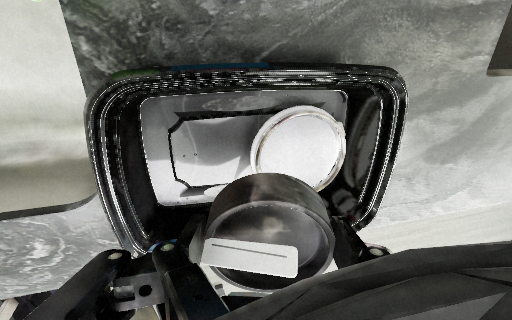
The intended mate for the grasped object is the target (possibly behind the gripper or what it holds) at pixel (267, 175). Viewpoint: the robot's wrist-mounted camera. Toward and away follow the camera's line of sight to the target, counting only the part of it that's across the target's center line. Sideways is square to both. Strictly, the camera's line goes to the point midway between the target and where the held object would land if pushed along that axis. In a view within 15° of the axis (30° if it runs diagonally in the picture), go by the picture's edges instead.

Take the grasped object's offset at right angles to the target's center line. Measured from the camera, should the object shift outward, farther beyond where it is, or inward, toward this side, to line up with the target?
Inward
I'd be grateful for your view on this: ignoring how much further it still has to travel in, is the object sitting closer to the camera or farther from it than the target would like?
farther
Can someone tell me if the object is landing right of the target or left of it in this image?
It's landing left of it.
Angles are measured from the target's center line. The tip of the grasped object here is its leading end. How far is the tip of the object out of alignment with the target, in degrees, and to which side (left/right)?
15.5 degrees, right
